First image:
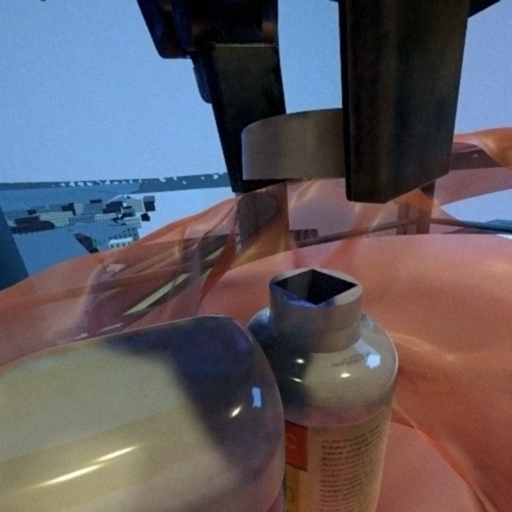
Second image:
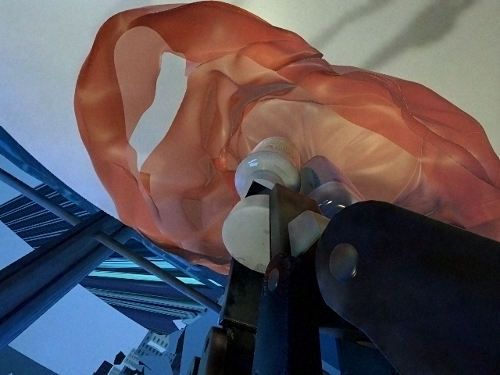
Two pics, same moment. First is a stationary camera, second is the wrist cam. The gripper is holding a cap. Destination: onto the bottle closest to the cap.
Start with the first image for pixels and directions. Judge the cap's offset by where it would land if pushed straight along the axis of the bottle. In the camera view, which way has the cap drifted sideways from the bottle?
To the right
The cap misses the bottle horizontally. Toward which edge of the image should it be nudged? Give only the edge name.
left
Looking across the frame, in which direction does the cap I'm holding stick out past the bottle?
To the right.
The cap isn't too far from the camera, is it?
No, it isn't.
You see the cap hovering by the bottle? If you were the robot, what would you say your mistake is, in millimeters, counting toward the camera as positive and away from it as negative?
+10.7 mm
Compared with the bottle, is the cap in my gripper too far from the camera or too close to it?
It's too close to the camera.
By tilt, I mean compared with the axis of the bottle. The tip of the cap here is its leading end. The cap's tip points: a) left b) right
a
